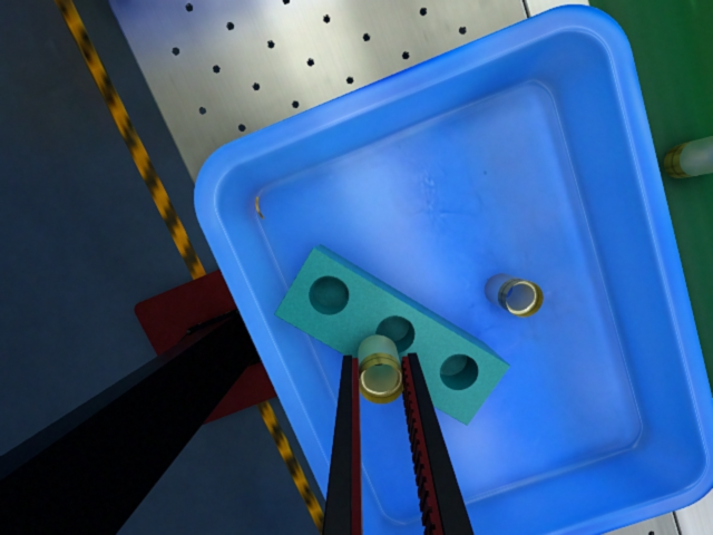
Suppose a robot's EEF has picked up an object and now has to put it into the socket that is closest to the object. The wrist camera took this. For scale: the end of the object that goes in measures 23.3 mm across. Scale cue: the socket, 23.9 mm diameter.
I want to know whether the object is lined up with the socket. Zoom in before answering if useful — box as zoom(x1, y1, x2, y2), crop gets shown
zoom(270, 290, 410, 430)
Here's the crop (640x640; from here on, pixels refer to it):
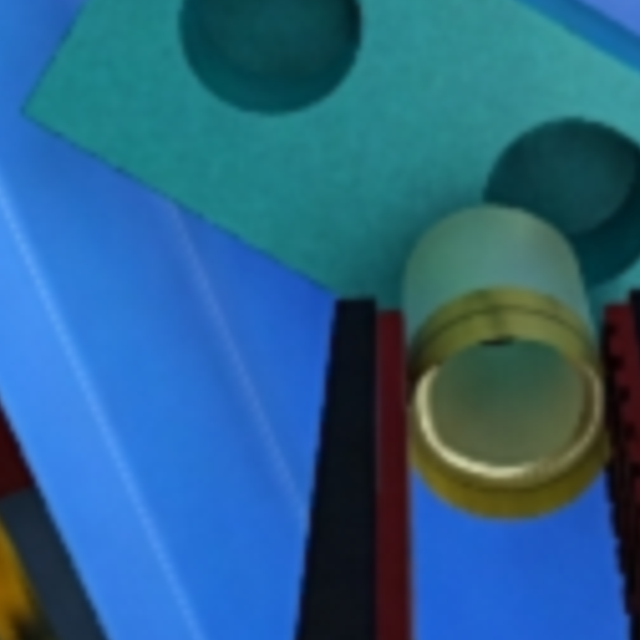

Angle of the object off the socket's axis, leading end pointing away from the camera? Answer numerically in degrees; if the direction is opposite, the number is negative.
-6

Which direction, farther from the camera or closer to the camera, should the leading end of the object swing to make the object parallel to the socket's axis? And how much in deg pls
6° farther

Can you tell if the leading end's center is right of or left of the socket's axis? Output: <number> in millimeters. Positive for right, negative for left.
-13.1

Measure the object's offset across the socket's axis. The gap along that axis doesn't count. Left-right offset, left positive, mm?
13.1 mm

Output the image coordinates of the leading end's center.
(491, 284)

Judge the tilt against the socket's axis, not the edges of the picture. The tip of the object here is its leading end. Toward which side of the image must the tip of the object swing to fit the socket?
Left

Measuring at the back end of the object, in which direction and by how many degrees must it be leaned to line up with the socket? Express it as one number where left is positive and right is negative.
-2°

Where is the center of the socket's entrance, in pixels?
(573, 204)

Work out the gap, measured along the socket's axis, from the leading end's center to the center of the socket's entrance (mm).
2.6

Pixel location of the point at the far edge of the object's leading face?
(512, 359)

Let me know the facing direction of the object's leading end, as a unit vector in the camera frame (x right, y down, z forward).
[0.01, -0.24, 0.97]

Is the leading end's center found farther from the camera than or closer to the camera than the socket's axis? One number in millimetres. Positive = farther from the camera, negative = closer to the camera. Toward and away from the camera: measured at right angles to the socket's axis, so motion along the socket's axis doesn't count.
6.8

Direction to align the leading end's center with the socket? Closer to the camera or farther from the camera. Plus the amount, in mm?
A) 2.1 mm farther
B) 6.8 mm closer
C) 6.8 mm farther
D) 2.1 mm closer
B

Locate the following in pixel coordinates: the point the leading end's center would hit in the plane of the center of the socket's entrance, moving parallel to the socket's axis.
(490, 275)

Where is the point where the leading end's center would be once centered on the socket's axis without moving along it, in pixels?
(575, 212)

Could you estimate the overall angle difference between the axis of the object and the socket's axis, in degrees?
6
